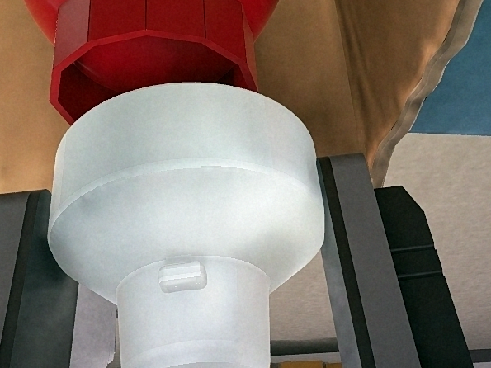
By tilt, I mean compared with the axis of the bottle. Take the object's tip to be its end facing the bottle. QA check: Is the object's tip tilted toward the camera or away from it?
The tip is tilted 6° away from the camera.
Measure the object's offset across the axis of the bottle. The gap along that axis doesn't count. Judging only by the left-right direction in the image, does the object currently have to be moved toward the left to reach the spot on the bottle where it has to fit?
Yes
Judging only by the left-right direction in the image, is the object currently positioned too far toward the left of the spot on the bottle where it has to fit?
No
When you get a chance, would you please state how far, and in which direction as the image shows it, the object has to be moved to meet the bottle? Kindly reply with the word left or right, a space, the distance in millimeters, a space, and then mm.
left 5.3 mm
